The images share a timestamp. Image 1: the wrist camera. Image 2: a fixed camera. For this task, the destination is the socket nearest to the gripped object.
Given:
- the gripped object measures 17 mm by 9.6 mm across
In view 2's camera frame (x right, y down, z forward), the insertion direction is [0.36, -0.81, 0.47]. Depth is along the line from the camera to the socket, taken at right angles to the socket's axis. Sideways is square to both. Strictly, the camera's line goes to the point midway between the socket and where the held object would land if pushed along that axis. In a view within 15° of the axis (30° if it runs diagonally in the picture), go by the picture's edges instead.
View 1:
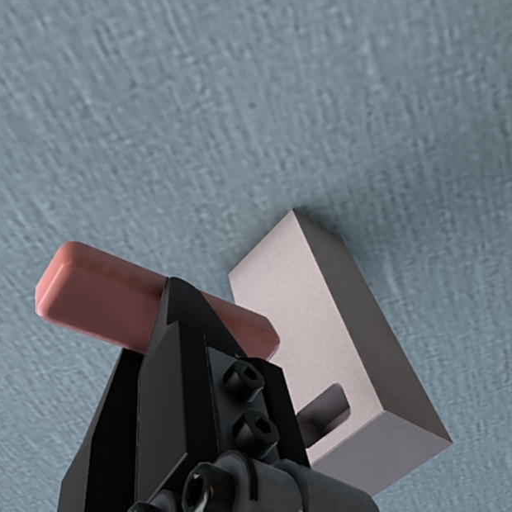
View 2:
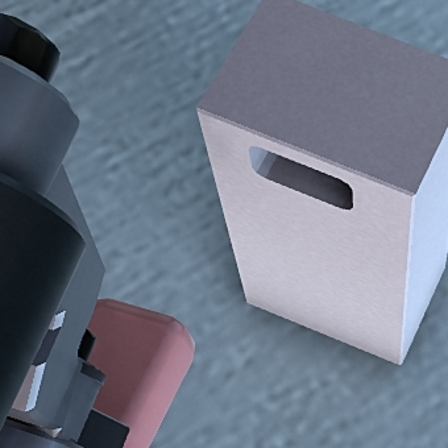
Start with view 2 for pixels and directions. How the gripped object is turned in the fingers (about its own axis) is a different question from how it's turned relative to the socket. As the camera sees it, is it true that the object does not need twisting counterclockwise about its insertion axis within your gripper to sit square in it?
Yes
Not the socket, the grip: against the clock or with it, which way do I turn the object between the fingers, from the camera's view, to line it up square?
with
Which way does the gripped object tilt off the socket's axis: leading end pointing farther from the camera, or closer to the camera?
farther
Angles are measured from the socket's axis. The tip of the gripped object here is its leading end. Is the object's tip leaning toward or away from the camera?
It's leaning away from the camera.
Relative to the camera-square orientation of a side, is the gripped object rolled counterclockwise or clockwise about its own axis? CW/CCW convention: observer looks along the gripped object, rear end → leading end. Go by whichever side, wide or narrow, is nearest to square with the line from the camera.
counterclockwise
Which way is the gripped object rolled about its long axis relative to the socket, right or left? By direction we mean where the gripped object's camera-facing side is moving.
left
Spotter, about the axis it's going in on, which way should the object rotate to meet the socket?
Clockwise
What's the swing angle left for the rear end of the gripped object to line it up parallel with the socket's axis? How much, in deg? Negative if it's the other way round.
2
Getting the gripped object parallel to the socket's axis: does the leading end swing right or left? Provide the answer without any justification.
right
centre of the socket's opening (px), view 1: (321, 415)
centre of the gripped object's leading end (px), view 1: (260, 354)
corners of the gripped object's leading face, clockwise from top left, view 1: (272, 318), (286, 343), (249, 390), (237, 364)
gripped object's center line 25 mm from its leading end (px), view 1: (176, 323)
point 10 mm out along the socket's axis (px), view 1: (294, 403)
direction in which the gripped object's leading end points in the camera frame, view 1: [0.84, 0.39, 0.37]
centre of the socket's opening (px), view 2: (301, 178)
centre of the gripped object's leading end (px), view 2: (148, 316)
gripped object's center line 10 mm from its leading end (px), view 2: (117, 374)
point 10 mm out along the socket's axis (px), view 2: (274, 229)
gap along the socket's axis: 31.3 mm
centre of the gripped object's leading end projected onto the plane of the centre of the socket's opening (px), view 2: (242, 151)
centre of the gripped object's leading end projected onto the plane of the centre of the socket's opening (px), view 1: (351, 398)
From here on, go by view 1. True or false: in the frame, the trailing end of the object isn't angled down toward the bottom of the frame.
False
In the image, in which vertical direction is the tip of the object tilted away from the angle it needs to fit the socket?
Up
